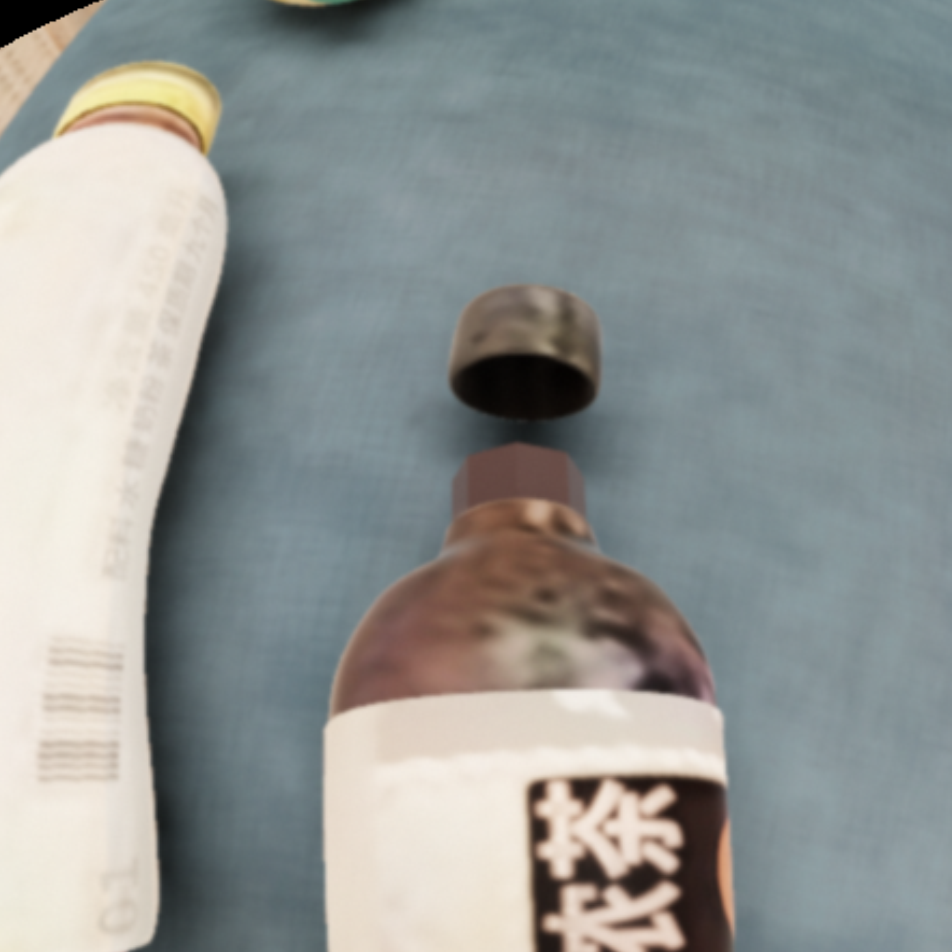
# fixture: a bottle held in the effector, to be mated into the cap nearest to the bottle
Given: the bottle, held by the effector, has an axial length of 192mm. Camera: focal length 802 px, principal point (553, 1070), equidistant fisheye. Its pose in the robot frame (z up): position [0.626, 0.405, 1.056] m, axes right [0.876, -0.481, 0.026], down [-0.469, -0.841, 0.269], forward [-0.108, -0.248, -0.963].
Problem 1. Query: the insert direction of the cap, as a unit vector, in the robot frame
[0.54, 0.84, 0.00]

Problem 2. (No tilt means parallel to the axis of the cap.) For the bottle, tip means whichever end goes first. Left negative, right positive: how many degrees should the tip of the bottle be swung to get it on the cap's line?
5°

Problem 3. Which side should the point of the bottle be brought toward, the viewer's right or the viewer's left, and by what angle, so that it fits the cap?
The viewer's right, 5°

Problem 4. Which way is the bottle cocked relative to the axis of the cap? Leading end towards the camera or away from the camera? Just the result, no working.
away

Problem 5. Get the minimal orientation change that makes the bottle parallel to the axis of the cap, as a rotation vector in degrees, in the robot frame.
[6, -4, -6]

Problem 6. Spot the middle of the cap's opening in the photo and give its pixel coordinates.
(523, 388)

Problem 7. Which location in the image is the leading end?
(517, 477)

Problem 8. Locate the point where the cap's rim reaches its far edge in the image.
(520, 418)

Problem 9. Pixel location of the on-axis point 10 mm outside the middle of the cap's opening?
(519, 430)

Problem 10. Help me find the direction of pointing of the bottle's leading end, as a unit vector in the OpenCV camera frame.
[-0.03, -0.99, -0.15]

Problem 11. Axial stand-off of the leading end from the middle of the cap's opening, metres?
0.021 m

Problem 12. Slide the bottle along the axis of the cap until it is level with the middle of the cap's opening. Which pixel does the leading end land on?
(526, 387)

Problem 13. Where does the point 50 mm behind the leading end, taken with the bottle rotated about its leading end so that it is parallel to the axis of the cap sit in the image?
(496, 738)
